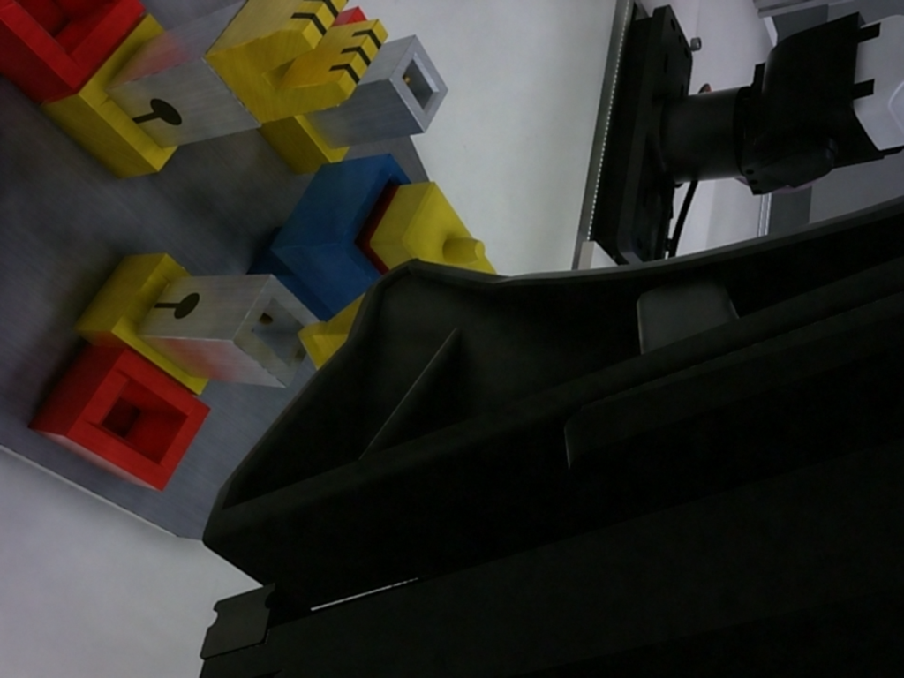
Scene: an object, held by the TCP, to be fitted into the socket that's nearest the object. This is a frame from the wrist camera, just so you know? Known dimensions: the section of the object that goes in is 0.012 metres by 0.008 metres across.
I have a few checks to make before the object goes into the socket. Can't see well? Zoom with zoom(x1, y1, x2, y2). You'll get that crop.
zoom(230, 290, 380, 440)
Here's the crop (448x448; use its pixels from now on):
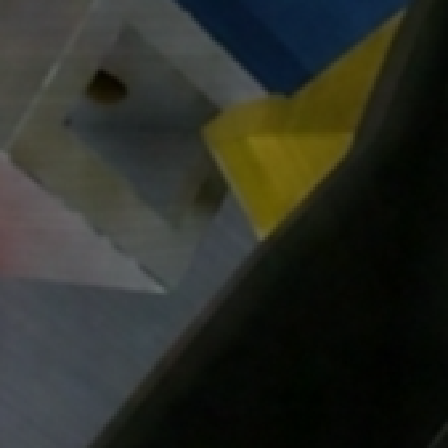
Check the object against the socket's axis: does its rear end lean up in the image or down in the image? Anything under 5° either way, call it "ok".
ok
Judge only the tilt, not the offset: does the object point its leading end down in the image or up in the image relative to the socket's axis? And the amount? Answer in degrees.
down, 1°
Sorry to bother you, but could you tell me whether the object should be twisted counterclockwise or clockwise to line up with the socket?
Counterclockwise
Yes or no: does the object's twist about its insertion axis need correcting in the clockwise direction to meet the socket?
No
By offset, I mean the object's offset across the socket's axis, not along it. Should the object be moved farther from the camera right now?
No
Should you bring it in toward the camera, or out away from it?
In toward the camera
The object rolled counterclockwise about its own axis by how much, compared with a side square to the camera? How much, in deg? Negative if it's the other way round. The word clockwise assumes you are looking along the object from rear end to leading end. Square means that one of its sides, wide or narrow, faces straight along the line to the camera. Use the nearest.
36
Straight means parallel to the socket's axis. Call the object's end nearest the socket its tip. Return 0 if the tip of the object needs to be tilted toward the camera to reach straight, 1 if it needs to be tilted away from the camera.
0
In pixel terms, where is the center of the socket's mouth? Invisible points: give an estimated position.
(150, 126)
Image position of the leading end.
(246, 174)
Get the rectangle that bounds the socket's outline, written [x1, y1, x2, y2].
[64, 27, 229, 222]
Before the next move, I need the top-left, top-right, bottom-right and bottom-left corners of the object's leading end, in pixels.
(193, 134), (236, 100), (296, 212), (255, 246)
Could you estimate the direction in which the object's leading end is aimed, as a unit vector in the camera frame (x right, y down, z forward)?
[-0.73, -0.01, 0.68]
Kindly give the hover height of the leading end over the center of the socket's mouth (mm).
3.3 mm
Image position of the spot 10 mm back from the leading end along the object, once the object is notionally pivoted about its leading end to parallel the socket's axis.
(326, 178)
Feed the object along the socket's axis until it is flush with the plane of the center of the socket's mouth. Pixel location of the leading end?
(220, 172)
